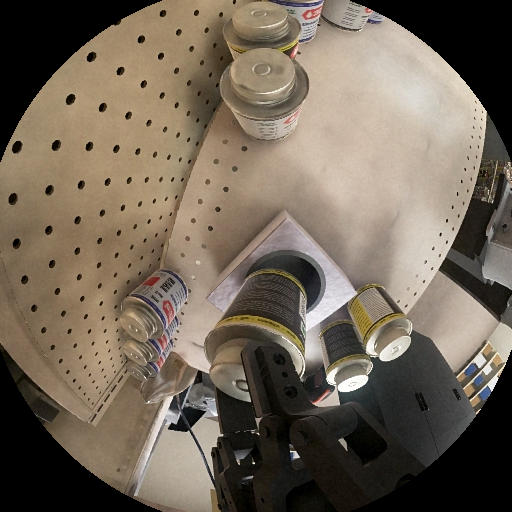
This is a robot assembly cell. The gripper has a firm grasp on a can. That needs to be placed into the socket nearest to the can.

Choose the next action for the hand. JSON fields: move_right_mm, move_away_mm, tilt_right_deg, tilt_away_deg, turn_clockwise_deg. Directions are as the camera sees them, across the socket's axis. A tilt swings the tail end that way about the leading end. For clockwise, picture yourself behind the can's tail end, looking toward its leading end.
{"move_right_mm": 12.7, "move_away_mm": -6.0, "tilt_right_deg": 8, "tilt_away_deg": 4, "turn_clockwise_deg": 0}
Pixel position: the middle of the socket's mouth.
x=285, y=288
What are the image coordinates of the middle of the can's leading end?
x=272, y=299
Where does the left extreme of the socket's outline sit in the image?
x=249, y=289
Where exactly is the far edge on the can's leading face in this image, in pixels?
x=273, y=325
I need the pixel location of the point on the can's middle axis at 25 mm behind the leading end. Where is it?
x=267, y=314
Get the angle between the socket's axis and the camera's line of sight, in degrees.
32
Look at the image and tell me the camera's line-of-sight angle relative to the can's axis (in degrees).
33
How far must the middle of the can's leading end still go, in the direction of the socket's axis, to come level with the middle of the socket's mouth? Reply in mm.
9.4 mm
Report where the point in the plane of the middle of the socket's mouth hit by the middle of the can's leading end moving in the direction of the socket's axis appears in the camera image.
x=272, y=294
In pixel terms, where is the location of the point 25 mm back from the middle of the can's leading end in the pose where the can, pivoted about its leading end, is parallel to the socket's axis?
x=271, y=316
